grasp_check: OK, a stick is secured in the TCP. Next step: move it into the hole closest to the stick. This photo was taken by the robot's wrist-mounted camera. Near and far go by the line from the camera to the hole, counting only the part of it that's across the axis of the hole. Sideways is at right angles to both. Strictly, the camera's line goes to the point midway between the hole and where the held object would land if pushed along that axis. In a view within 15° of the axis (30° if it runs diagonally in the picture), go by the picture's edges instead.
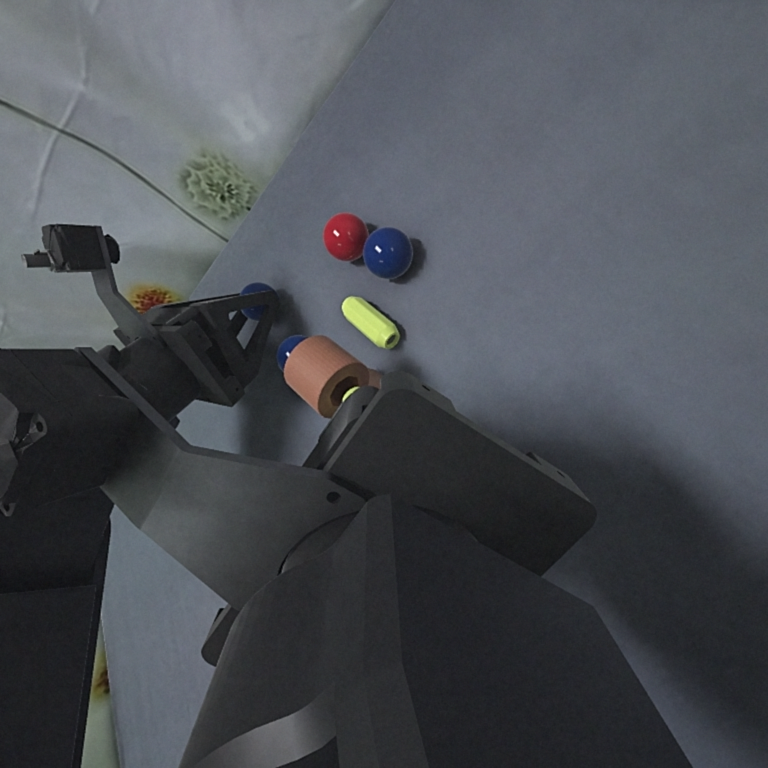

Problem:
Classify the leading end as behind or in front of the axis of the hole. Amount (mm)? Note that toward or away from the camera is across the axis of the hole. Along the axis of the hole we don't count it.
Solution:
1.5 mm behind
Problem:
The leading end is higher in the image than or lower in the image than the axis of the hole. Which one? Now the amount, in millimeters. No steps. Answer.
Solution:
0.8 mm higher
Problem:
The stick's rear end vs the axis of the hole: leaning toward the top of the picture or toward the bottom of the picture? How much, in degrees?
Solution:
6.5° down
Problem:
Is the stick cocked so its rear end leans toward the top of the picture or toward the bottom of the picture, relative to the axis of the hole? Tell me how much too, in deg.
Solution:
6.5° down
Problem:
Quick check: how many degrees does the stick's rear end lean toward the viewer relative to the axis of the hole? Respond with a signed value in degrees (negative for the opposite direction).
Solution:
1.5
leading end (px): (352, 396)
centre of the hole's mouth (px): (344, 391)
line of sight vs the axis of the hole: 55.1°
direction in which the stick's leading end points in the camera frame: [-0.59, -0.59, 0.54]
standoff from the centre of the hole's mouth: 5.1 mm
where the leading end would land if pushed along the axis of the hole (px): (346, 391)
